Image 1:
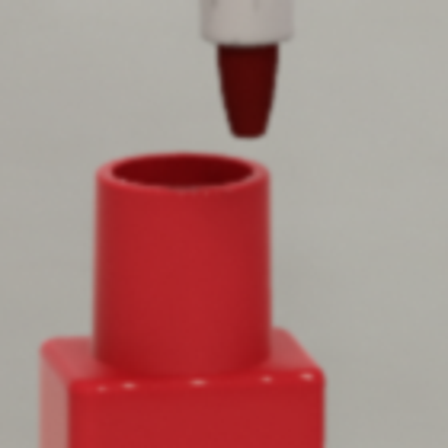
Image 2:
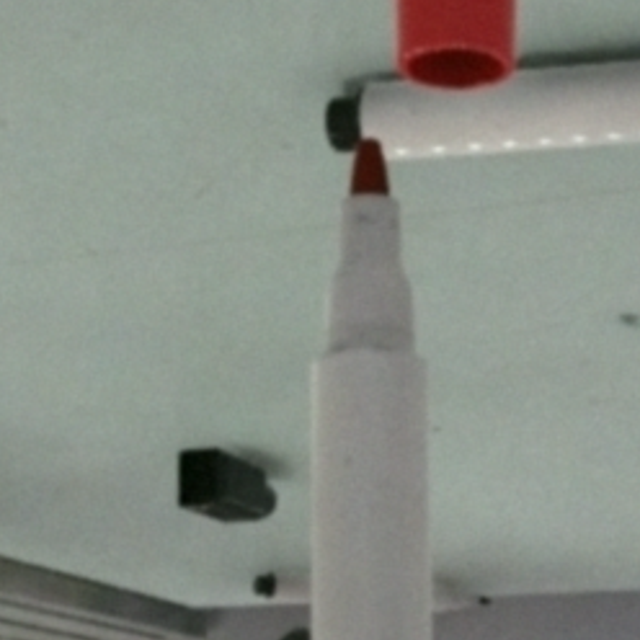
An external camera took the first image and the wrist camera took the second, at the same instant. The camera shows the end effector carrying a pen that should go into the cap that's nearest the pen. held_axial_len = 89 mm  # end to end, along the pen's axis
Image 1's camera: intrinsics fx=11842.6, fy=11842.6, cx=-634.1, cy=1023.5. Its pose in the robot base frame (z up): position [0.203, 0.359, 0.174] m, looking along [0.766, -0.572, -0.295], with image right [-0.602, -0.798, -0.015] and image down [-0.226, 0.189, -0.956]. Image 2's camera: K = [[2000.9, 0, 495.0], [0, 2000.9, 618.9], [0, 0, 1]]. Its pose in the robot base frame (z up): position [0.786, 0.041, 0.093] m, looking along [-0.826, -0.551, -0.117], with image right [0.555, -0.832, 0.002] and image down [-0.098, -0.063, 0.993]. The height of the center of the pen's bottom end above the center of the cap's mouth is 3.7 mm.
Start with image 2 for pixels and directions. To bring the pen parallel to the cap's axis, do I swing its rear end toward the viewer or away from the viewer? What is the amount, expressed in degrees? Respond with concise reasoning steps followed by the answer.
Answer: If it were straight, the pen would be seen about 70° from end-on
It's seen about 69° from end-on
Its rear end leans 70 - 69 = 1° toward the viewer, so its leading end points away from the viewer
Answer: 1° away
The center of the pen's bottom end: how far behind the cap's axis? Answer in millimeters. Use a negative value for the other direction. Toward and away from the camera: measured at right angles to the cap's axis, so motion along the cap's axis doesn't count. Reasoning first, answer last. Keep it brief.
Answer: Image 2: leading end at (369, 140), cap at (456, 68)
Image 1: leading end at (248, 137), cap at (182, 171)
Let g be the gap along the axis, d the offset away from image 2's camera, and s the offset to the right in image 2
s ≈ -6.7 mm
In image 2 it looks 5.5 mm out along the axis: 0.93 g + 0.38 d + 0.01 s = 5.5
In image 1 it looks 3.4 mm across the axis (right is positive): 0.95 d + 0.31 s = 3.4
Solving: g = 3.6 mm, d = 5.8 mm
Answer: 5.8
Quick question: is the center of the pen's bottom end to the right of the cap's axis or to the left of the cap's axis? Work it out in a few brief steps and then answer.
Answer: Leading end at (369, 140), cap at (456, 68)
Gap along the axis ≈ 3.7 mm
Pushed straight in, it lands at (369, 95)
Its miss has a component of 86.5 px to the left
Scale that way ≈ 12.85 px/mm
Offset = 86.5 / 12.85 = 6.7 mm
Answer: Left
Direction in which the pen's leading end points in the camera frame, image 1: [0.03, 0.96, 0.28]
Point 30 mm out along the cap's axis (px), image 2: (456, 453)
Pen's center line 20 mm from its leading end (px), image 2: (370, 386)
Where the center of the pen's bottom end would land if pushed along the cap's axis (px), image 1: (247, 207)
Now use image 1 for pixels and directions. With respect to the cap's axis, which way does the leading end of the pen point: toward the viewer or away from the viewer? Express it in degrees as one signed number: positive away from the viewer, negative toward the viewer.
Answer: -1
